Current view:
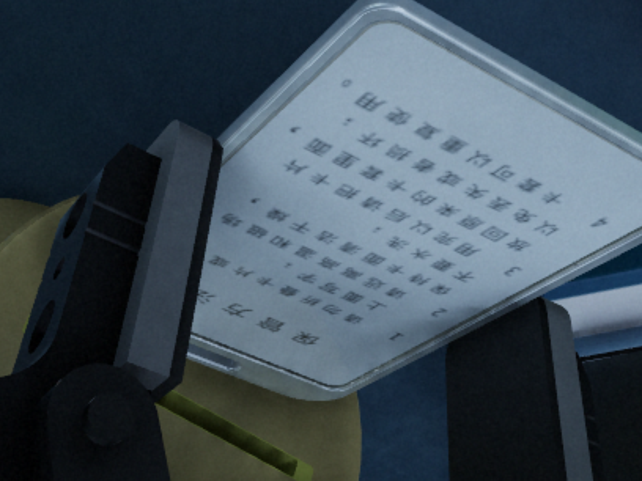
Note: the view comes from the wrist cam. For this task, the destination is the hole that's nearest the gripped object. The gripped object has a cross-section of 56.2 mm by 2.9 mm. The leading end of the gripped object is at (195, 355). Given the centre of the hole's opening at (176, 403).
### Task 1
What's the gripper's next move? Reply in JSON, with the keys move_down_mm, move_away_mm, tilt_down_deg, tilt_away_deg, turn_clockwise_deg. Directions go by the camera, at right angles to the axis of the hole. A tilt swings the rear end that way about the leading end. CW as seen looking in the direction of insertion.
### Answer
{"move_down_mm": 6.6, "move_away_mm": -3.0, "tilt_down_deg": 5, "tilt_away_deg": -1, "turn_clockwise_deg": 7}
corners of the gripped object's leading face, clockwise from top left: (83, 304), (300, 388), (299, 402), (79, 319)
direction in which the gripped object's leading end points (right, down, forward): [-0.54, 0.50, 0.68]
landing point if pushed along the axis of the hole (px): (176, 365)
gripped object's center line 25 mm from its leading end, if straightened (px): (269, 319)
